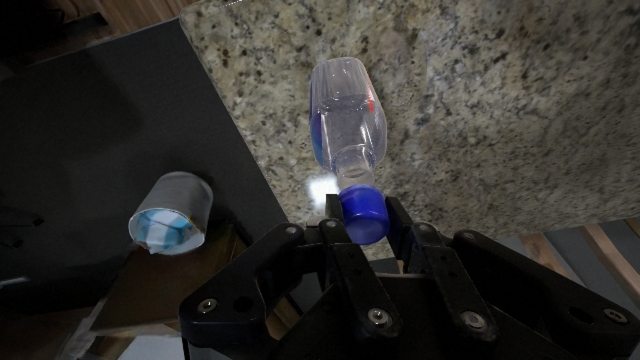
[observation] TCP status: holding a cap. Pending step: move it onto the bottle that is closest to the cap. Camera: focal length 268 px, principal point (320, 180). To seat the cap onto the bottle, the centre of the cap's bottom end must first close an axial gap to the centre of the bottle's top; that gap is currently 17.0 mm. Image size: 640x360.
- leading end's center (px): (359, 202)
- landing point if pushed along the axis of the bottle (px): (356, 184)
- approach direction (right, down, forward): [-0.01, -0.65, 0.76]
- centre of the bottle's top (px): (356, 181)
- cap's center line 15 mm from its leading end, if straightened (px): (362, 220)
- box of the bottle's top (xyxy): [337, 167, 375, 195]
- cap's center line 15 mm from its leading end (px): (362, 220)
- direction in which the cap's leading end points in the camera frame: [0.00, -0.64, 0.77]

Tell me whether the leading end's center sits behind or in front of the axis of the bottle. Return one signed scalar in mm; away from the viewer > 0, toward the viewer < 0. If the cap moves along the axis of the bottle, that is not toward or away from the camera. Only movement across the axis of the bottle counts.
2

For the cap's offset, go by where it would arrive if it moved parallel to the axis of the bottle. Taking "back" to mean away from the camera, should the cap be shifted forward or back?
forward

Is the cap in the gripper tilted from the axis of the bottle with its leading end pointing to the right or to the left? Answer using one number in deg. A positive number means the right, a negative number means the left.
0.4
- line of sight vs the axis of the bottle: 41.7 degrees
